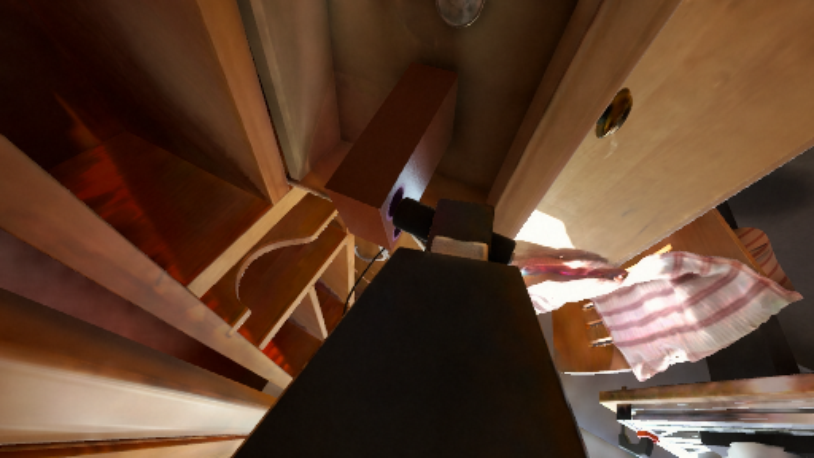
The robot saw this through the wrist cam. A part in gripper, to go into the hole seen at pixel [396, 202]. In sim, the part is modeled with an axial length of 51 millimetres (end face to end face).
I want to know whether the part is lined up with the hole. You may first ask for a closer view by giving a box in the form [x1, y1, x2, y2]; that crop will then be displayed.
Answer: [320, 120, 510, 310]
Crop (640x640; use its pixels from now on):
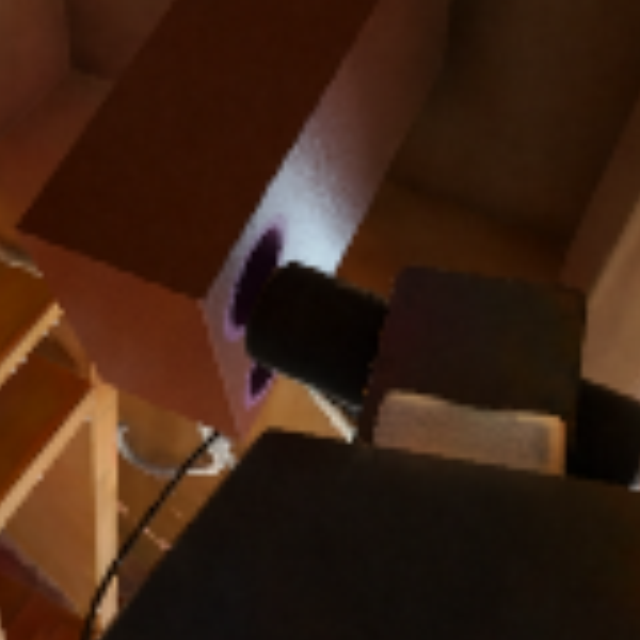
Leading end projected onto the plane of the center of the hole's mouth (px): (230, 293)
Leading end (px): (268, 308)
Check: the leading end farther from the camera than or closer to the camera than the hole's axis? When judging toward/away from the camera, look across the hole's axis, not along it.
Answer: Closer
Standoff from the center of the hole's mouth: 5.6 mm
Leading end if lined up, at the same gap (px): (293, 291)
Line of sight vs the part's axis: 68 deg
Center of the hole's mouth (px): (256, 277)
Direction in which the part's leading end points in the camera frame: [-0.87, -0.36, 0.34]
